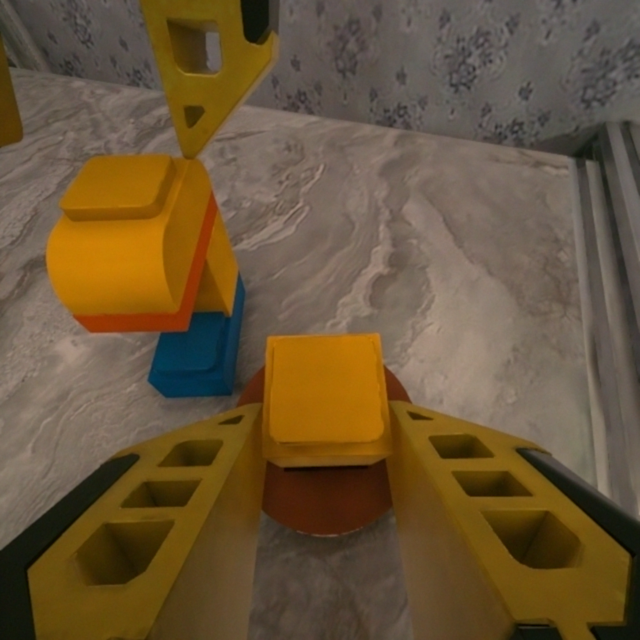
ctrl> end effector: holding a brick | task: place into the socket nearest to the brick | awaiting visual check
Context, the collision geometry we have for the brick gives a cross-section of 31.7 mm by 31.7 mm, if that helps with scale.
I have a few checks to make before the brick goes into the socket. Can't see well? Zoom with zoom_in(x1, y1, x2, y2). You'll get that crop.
zoom_in(240, 300, 480, 540)
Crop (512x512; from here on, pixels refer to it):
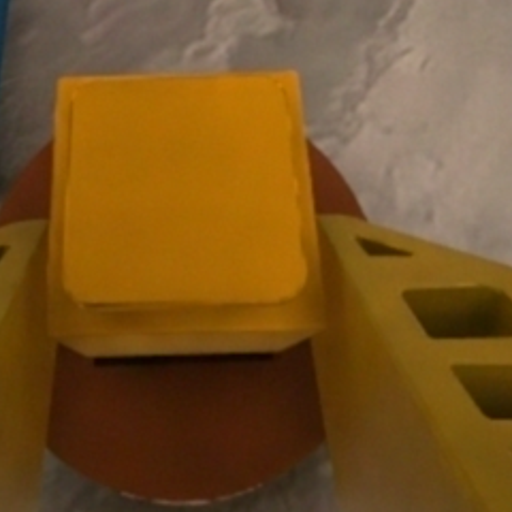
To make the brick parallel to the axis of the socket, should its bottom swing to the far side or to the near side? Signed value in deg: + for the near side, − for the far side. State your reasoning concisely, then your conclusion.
Bottom at [180, 251]
30 mm back along its center line: [181, 209]
If it were straight, that would be at [179, 180]
The difference has a component of 27.8 px to the near side
At about 7.1 px/mm, that's 27.8 / 7.1 = 3.9 mm
Its tail end leans asin(3.9 / 30) = 7° that way, so its bottom points to the far side
Answer: +7
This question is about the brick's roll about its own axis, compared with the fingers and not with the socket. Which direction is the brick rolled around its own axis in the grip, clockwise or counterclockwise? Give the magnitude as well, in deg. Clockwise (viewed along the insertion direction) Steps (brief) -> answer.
Across its bottom, its midline runs from [87, 254] to [273, 249]
Square in the fingers, that would run from [87, 253] to [273, 250]
So it's rolled about 1° counterclockwise
Answer: counterclockwise, 1°
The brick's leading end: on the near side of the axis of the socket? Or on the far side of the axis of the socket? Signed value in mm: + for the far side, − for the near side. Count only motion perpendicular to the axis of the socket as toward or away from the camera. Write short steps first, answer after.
Bottom at [180, 251], socket at [179, 263]
Gap along the axis ≈ 5.6 mm
Pushed straight in, it lands at [180, 261]
Its miss has a component of 1.0 px to the far side
Scale that way ≈ 5.67 px/mm
Offset = 1.0 / 5.67 = 0.2 mm
Answer: +0.2
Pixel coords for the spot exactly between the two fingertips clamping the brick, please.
[182, 245]
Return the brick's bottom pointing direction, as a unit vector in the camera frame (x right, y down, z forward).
[0.01, 0.46, 0.89]
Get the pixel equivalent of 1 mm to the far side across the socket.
5.7
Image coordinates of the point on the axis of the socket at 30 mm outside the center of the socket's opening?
[178, 197]
